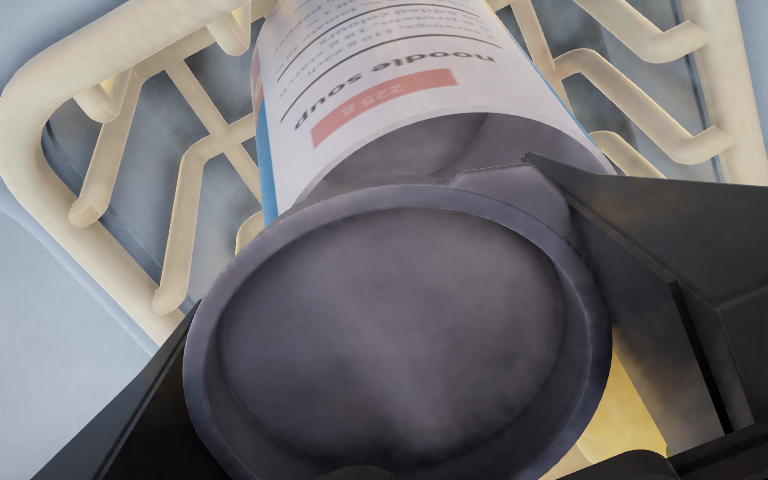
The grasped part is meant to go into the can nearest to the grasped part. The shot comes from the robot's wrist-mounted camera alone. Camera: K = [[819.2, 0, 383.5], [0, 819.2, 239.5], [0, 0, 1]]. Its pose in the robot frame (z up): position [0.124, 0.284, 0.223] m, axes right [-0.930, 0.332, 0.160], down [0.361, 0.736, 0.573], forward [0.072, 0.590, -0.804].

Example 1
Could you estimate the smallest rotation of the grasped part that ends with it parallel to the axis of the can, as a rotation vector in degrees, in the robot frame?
[-7, -1, 0]
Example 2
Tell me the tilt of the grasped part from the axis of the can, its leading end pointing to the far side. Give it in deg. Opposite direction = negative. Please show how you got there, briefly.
If it were straight, the grasped part would be seen about 43° from end-on
It's seen about 36° from end-on
Its tail end leans 43 - 36 = 7° to the near side, so its leading end points to the far side
=> 7
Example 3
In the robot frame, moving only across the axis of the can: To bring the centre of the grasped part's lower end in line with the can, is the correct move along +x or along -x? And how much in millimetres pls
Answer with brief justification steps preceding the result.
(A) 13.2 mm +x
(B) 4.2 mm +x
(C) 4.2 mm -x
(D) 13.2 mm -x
Move right ≈ 12.8 mm, along [-1.00, 0.08, 0.00]
Move to the far side ≈ -4.4 mm, along [0.08, 1.00, 0.00]
x: 12.8 × -1.0 + -4.4 × 0.08 = -13.2 mm
=> D
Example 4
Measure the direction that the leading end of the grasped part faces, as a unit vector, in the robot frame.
[-0.02, 0.12, -0.99]
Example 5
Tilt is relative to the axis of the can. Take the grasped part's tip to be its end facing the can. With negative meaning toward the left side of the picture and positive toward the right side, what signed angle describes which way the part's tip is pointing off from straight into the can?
+2°
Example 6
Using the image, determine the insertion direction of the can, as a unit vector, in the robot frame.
[0.00, 0.00, -1.00]
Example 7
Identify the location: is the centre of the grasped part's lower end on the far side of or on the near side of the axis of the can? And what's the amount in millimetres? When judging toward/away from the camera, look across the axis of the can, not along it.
4.4 mm to the far side
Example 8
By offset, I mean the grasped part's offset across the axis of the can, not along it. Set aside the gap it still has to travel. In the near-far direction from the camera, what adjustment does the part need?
Move it nearer the camera.
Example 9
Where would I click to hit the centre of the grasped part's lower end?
(393, 336)
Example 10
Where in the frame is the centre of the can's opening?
(454, 272)
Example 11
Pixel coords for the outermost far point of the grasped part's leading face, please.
(435, 459)
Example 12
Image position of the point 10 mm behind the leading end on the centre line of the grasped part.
(401, 374)
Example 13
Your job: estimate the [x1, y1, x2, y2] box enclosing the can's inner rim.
[276, 111, 623, 397]
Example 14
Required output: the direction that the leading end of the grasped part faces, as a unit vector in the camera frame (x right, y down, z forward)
[-0.10, -0.48, 0.87]
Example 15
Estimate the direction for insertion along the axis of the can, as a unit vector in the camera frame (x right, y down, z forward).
[-0.16, -0.57, 0.80]
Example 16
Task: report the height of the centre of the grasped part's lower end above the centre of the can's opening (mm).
5.9
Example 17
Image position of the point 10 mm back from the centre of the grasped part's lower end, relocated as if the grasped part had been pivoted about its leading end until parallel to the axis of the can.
(404, 379)
